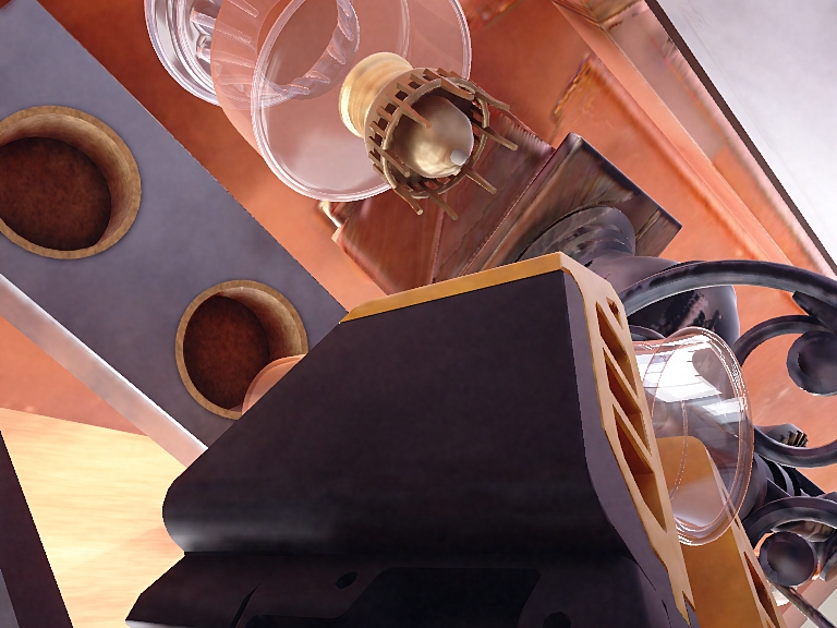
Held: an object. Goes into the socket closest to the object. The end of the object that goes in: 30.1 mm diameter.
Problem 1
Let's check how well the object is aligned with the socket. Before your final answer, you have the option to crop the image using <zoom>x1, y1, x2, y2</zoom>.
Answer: <zoom>50, 140, 490, 580</zoom>
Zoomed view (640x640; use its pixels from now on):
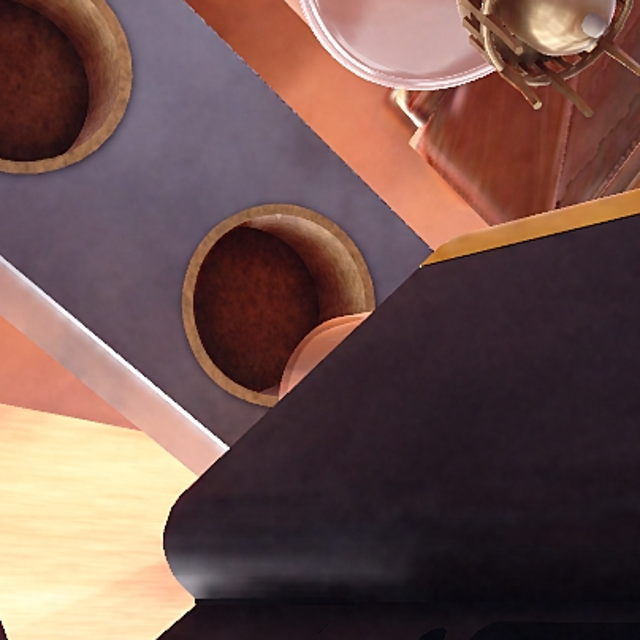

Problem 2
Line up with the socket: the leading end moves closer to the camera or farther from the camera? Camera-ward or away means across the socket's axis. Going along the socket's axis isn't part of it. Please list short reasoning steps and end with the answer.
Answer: Leading end at [352, 400], socket at [282, 304]
Gap along the axis ≈ 17.4 mm
Pushed straight in, it lands at [310, 398]
Its miss has a component of 25.1 px farther from the camera
Scale that way ≈ 5.37 px/mm
Offset = 25.1 / 5.37 = 4.7 mm
So: closer

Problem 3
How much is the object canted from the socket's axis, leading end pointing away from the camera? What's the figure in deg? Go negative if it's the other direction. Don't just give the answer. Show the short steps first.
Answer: Leading end at [352, 400]
10 mm back along its center line: [388, 402]
If it were straight, that would be at [379, 401]
The difference has a component of 9.0 px farther from the camera
At about 5.72 px/mm, that's 9.0 / 5.72 = 1.6 mm
Its rear end leans asin(1.6 / 10) = 9° that way, so its leading end points closer to the camera
So: -9

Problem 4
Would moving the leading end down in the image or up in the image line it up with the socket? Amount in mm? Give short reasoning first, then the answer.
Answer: Leading end at [352, 400], socket at [282, 304]
Gap along the axis ≈ 17.4 mm
Pushed straight in, it lands at [310, 398]
Its miss has a component of 94.9 px down in the image
Scale that way ≈ 5.72 px/mm
Offset = 94.9 / 5.72 = 16.6 mm
So: 16.6 mm up

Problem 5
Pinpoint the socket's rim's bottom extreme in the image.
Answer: [284, 396]

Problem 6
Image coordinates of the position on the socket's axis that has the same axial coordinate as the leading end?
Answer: [323, 299]
